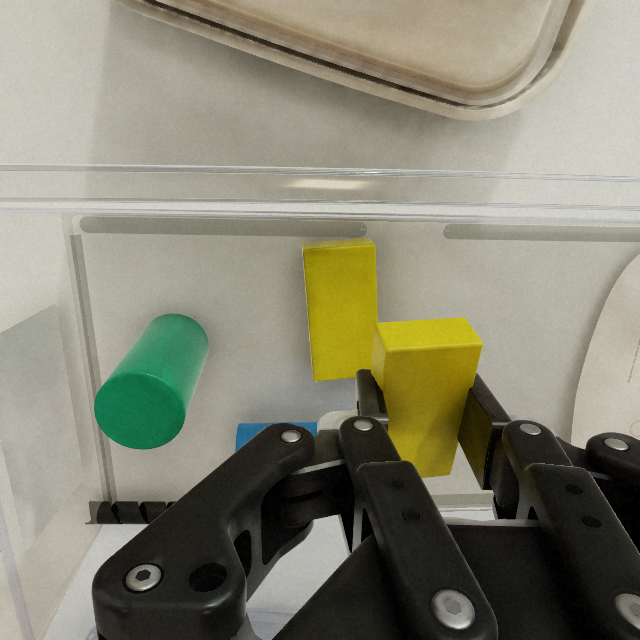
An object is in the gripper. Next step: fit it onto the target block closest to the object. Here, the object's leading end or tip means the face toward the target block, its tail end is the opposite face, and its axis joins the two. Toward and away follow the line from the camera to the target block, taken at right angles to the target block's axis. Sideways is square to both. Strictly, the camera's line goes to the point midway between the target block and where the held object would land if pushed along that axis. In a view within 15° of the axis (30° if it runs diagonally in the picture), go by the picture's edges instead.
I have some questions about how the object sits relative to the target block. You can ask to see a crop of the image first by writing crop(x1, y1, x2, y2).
crop(220, 210, 550, 540)
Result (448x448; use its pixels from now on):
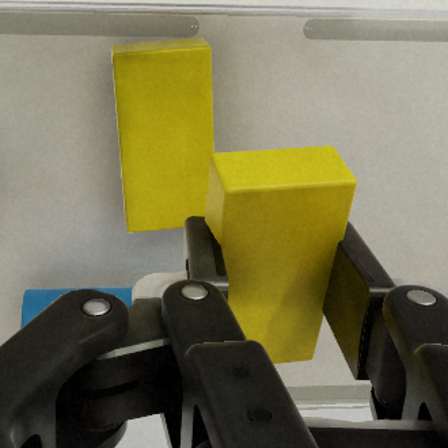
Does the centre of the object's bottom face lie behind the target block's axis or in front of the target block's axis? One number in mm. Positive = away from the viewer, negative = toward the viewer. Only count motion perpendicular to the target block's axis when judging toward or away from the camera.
18.2
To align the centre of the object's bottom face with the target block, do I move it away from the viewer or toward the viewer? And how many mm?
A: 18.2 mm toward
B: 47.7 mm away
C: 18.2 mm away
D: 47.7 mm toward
A
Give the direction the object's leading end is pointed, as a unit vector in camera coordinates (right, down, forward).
[-0.13, -0.55, 0.82]
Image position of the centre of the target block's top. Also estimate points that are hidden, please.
x=167, y=144
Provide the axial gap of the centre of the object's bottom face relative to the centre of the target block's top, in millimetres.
44.5
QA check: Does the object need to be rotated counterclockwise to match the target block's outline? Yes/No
Yes
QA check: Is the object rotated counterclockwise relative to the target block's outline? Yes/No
No
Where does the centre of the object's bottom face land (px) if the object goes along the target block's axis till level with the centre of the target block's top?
x=222, y=178
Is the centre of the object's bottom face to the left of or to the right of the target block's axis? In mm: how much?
11.6 mm right
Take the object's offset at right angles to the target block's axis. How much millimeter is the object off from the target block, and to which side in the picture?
11.6 mm to the right
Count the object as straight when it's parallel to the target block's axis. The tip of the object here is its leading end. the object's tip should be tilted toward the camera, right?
no
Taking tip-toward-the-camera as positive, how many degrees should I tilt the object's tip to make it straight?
-14 degrees
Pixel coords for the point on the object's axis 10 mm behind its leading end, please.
x=269, y=271
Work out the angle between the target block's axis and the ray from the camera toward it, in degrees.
21
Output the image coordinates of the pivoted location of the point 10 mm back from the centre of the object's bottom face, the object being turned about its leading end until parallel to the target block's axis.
x=267, y=264
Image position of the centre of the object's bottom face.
x=257, y=244
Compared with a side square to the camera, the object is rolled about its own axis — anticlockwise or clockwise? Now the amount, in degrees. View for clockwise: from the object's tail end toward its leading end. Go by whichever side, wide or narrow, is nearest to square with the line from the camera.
24° clockwise
